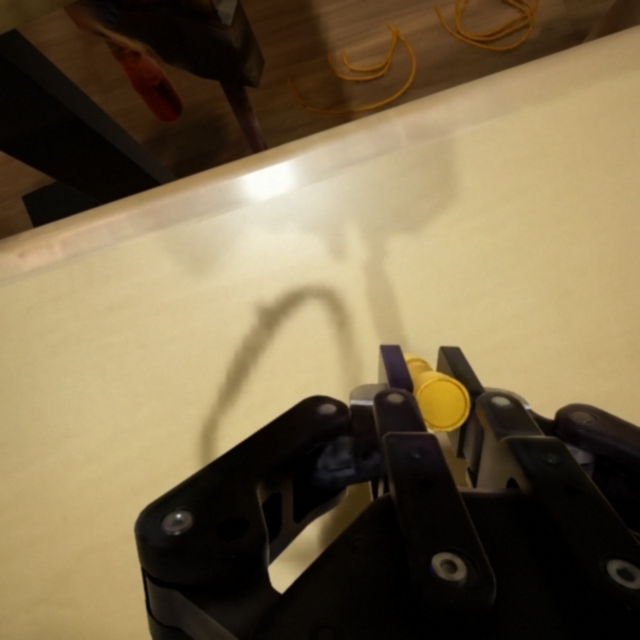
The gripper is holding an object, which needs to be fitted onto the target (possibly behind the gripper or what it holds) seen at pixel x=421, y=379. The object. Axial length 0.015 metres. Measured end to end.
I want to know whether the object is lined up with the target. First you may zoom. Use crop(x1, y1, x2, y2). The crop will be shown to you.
crop(360, 350, 470, 460)
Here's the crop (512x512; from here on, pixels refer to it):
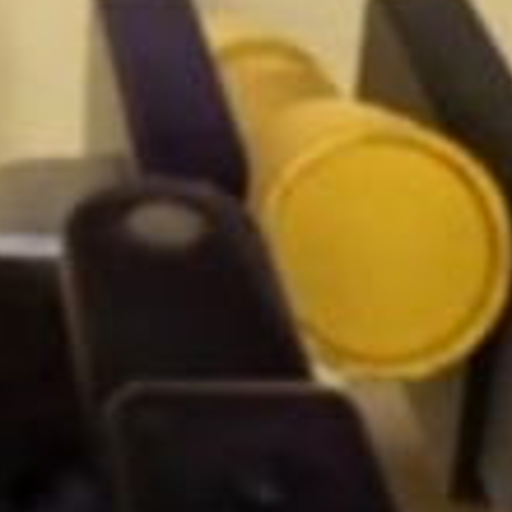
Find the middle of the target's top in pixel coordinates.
(286, 135)
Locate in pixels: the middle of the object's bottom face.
(332, 214)
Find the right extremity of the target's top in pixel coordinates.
(355, 136)
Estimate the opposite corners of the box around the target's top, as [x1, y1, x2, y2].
[217, 67, 355, 204]
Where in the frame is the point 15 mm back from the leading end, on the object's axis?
(384, 252)
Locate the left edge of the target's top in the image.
(217, 135)
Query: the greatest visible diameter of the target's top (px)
138 px
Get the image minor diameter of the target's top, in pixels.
135 px
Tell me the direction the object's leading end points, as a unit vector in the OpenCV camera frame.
[0.04, 0.02, 1.00]
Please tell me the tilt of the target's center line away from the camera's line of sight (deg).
12°
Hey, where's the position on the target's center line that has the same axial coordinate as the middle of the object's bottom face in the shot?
(399, 205)
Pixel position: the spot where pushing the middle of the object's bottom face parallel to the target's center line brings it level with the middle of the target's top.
(233, 142)
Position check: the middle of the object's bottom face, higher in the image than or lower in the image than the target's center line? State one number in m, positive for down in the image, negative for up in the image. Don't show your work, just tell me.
0.0006
